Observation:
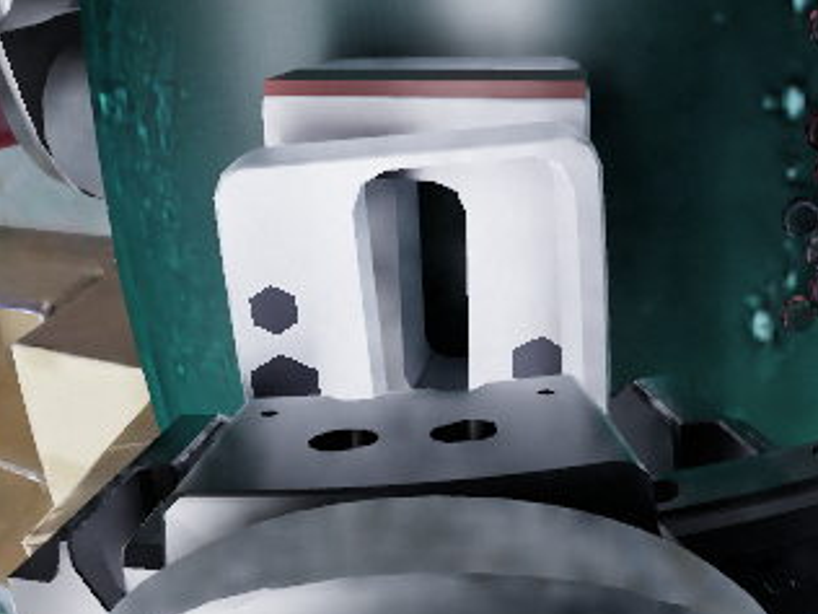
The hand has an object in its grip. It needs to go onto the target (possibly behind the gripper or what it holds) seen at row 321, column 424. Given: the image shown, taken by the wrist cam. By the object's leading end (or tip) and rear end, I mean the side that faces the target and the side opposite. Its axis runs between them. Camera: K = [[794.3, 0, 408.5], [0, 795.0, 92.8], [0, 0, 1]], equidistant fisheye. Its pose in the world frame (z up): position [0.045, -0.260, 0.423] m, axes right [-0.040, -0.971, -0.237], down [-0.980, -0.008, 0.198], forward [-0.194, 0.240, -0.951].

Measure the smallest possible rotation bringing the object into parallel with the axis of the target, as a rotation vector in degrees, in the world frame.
[-13, -4, 0]

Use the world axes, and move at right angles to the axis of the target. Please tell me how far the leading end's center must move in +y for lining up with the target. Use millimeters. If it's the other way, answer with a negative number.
3.5

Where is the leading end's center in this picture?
(428, 381)

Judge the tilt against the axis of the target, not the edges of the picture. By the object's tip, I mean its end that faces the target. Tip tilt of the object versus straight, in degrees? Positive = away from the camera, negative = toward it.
+9°

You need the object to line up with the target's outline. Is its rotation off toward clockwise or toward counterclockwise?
It's off toward counterclockwise.

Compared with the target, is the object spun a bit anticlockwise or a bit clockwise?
anticlockwise

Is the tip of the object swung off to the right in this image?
No.

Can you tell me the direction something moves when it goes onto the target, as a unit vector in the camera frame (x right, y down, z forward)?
[0.24, -0.20, 0.95]

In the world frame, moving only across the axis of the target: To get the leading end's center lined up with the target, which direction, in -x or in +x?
+x

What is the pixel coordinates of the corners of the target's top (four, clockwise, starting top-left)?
(257, 86), (588, 88), (569, 512), (300, 482)

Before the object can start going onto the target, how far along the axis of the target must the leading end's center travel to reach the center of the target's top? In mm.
12.5 mm

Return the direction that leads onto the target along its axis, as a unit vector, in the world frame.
[0.00, 0.00, -1.00]

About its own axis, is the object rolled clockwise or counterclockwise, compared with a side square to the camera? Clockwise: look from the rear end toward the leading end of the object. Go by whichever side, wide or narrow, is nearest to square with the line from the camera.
Counterclockwise

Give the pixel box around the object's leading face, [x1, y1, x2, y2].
[229, 117, 591, 575]

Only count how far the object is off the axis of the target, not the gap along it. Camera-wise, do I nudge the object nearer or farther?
nearer

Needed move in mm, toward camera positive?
5.4 mm

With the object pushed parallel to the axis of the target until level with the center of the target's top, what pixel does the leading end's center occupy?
(441, 351)
